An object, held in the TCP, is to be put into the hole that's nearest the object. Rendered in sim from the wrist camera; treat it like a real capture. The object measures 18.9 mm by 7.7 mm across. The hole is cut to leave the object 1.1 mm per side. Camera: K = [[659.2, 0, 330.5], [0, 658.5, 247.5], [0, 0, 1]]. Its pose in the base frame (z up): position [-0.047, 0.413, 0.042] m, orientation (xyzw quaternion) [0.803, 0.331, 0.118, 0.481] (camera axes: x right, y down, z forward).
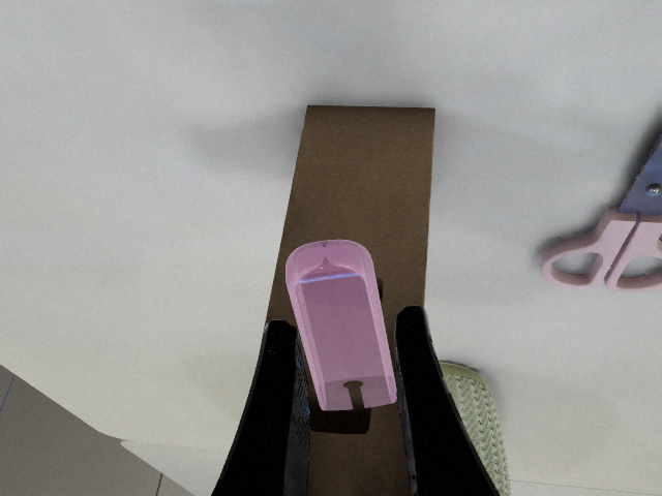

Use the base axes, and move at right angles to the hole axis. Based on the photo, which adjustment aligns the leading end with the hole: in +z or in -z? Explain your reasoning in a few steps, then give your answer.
Move right ≈ -8.1 mm, along [0.64, 0.67, -0.36]
Move away from the camera ≈ -1.8 mm, along [-0.25, -0.26, -0.93]
z: -8.1 × -0.36 + -1.8 × -0.93 = 4.6 mm
Answer: +z
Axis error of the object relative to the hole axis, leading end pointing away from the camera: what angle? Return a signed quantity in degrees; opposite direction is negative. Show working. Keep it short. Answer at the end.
If it were straight, the object would be seen about 19° from end-on
It's seen about 18° from end-on
Its tail end leans 19 - 18 = 1° toward the camera, so its leading end points away from the camera
Answer: +1
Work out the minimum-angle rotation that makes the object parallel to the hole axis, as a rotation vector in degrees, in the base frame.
[-1, -1, 0]
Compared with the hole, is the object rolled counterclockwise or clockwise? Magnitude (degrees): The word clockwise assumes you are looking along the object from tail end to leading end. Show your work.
Across its leading end, its midline runs from (318, 397) to (396, 388)
Matched to the hole, that would run from (318, 389) to (396, 396)
So it's rolled about 12° counterclockwise
Answer: 12° counterclockwise
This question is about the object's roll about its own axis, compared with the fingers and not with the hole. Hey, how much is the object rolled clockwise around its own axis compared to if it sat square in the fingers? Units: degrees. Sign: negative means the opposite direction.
-3
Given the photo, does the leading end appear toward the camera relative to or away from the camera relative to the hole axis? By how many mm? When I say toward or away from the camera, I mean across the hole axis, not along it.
1.8 mm away
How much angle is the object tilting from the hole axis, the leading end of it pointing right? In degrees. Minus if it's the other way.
+1
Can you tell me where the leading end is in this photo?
(357, 393)
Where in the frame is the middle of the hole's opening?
(327, 412)
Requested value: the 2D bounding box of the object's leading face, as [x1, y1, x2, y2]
[318, 376, 396, 410]
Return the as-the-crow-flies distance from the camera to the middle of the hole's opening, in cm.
16.5 cm
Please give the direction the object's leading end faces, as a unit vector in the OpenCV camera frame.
[0.10, 0.50, 0.86]
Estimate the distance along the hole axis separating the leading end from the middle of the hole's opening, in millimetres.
2.8
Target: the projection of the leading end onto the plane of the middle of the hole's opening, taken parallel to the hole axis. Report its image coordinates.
(358, 396)
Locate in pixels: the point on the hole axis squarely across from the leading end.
(326, 408)
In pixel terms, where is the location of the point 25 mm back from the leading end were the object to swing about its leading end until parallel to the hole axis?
(349, 353)
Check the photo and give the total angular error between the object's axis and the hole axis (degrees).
1
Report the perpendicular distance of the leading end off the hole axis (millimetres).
8.3
